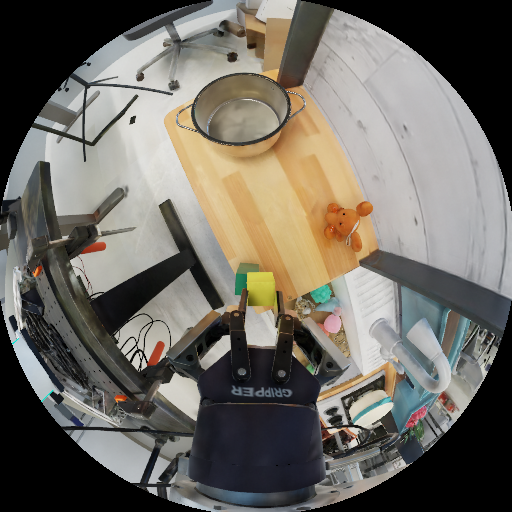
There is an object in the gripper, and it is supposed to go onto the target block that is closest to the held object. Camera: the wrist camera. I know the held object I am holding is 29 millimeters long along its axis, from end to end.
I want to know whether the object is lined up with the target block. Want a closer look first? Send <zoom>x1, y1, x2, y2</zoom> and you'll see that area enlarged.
<zoom>200, 240, 300, 340</zoom>
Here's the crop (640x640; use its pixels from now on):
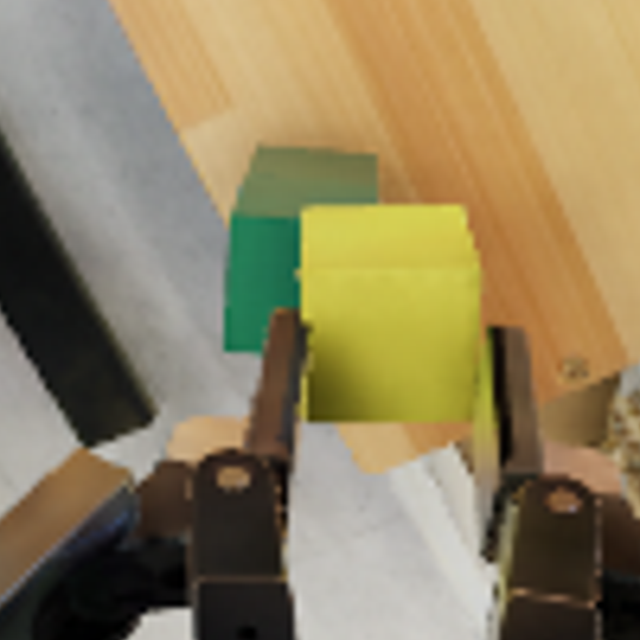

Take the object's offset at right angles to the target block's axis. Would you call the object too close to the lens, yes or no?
Yes

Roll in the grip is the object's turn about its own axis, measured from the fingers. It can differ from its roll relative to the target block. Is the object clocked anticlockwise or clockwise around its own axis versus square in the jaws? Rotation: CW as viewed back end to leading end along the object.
Anticlockwise

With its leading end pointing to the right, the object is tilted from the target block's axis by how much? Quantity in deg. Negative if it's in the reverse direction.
-2

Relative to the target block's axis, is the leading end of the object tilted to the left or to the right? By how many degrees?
Left, 2°
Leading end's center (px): [383, 277]
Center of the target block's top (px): [300, 292]
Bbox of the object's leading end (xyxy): [303, 203, 462, 345]
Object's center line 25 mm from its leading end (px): [389, 338]
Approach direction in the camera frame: [0.00, -0.20, 0.98]
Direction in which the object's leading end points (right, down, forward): [-0.03, -0.27, 0.96]
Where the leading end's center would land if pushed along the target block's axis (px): [382, 268]
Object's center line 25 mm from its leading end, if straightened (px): [385, 329]
